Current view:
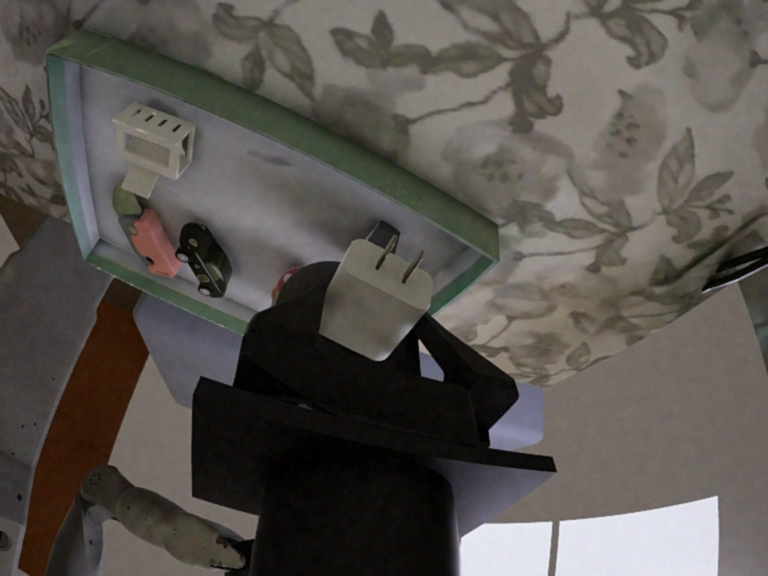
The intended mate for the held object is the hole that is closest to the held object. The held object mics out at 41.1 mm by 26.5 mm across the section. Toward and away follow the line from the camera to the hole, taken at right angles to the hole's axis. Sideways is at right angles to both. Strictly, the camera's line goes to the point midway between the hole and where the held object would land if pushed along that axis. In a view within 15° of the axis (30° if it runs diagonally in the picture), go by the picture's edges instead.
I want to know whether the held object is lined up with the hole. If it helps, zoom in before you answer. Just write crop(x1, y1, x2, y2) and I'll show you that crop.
crop(260, 230, 460, 430)
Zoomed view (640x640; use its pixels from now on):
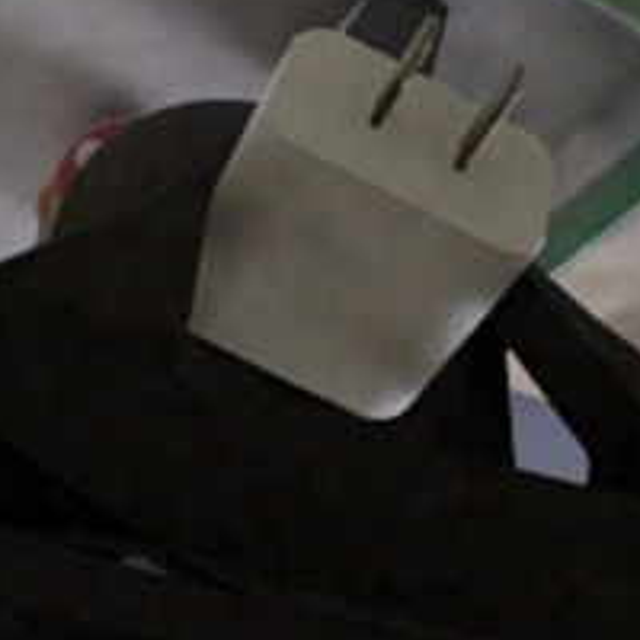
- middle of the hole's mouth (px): (276,304)
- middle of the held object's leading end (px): (298,316)
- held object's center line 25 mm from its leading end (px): (365,216)
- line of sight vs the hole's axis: 33 degrees
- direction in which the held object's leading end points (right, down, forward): [-0.43, 0.64, 0.64]
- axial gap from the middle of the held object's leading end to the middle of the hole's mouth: 5.9 mm
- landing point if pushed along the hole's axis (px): (283,329)
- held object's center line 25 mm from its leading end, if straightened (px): (375,252)
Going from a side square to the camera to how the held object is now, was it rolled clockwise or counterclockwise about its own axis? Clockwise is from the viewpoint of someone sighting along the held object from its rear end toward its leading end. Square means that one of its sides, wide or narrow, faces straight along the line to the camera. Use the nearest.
counterclockwise
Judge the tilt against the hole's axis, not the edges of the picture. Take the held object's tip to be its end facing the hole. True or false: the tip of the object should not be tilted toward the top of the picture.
False
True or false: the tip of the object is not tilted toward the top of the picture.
True
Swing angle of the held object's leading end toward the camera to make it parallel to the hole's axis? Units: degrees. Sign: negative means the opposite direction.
-8
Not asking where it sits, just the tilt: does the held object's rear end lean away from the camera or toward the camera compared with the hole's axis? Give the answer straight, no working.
away
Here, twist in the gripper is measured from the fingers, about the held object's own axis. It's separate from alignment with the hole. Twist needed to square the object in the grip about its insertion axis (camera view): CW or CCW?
CCW
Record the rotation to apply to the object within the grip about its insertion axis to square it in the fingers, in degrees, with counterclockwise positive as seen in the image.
+9°
